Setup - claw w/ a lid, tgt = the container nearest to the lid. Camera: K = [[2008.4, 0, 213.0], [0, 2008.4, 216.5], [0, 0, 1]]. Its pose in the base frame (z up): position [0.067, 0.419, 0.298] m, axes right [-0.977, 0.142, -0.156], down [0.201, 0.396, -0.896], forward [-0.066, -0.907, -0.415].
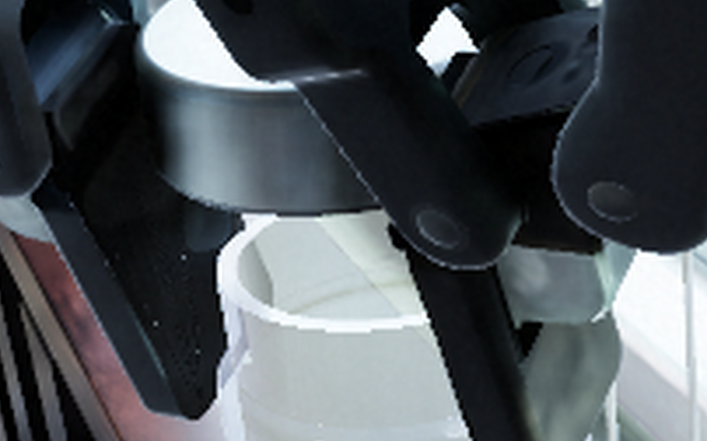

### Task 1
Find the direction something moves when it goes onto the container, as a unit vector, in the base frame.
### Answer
[0.00, 0.00, -1.00]
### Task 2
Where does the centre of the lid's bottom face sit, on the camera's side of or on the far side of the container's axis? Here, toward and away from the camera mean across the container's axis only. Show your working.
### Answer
Bottom at [353, 124], container at [382, 248]
Gap along the axis ≈ 17.5 mm
Pushed straight on, it lands at [373, 268]
Its miss has a component of 18.3 px towards the camera
Scale that way ≈ 3.94 px/mm
Offset = 18.3 / 3.94 = 4.6 mm
So: Camera's side
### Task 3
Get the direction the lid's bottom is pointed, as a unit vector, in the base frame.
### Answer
[-0.01, -0.02, -1.00]
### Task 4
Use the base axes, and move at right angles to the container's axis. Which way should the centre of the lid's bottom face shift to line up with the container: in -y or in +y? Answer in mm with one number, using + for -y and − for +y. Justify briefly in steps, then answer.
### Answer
Move right ≈ 1.3 mm, along [-0.99, 0.16, 0.00]
Move away from the camera ≈ 4.6 mm, along [-0.16, -0.99, 0.00]
y: 1.3 × 0.16 + 4.6 × -0.99 = -4.3 mm
So: 4.3
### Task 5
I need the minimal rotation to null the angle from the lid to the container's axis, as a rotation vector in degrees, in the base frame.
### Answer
[1, -1, 0]
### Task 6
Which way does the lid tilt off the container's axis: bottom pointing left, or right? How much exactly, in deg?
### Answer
0 degrees
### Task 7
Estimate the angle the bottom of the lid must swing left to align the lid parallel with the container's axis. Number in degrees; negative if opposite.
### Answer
0
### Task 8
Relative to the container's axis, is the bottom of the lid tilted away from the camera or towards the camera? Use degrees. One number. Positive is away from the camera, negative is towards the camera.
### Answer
1
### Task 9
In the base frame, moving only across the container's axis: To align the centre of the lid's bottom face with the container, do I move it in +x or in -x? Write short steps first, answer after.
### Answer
Move right ≈ 1.3 mm, along [-0.99, 0.16, 0.00]
Move away from the camera ≈ 4.6 mm, along [-0.16, -0.99, 0.00]
x: 1.3 × -0.99 + 4.6 × -0.16 = -2.0 mm
So: -x
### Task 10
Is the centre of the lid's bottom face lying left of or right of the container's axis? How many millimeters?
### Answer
Left, 1.3 mm
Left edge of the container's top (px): [214, 271]
